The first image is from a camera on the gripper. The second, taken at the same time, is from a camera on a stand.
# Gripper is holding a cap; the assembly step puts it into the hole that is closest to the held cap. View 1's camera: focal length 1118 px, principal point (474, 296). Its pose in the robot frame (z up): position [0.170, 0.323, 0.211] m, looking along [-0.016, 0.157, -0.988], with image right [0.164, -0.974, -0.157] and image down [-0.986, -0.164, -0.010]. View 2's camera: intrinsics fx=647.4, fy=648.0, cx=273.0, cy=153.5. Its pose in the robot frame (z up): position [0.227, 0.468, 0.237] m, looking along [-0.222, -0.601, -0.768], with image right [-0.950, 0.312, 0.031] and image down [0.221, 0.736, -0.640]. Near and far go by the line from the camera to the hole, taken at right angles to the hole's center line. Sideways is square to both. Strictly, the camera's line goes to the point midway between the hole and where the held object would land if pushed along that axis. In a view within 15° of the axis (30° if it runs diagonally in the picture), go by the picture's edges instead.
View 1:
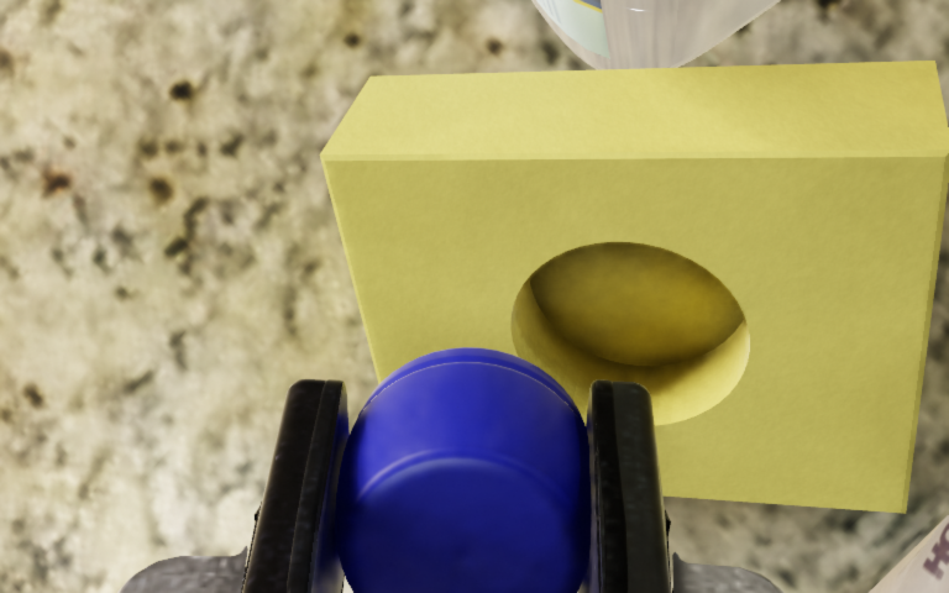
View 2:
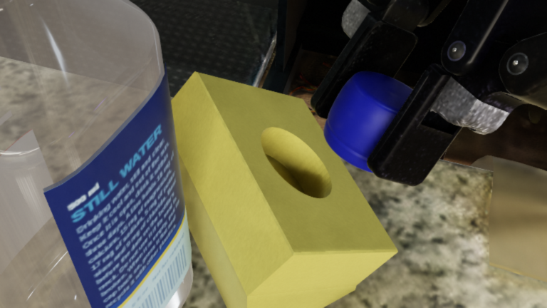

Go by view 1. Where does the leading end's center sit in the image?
(471, 444)

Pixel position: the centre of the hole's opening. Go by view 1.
(627, 339)

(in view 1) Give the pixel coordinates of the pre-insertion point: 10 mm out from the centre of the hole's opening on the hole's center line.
(618, 385)

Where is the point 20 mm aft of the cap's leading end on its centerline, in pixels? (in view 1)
(463, 540)

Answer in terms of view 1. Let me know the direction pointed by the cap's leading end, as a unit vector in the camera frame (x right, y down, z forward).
[0.04, -0.42, 0.91]

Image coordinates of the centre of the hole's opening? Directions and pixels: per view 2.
(297, 161)

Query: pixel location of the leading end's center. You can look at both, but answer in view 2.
(361, 149)

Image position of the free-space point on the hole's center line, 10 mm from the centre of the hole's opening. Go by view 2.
(314, 144)

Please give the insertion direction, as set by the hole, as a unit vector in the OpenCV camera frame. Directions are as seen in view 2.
[-0.62, 0.64, 0.46]

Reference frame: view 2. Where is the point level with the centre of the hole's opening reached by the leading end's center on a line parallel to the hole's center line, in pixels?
(311, 196)

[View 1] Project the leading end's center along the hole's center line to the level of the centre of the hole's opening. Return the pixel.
(512, 316)

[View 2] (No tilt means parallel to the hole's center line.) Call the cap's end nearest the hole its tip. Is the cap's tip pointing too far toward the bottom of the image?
Yes

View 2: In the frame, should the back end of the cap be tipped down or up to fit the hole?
down

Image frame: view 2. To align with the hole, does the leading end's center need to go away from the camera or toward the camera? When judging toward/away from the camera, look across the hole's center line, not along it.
away

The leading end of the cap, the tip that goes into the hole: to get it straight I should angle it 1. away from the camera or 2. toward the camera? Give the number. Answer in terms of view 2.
2

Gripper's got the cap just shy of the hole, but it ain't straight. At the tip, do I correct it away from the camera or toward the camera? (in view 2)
Toward
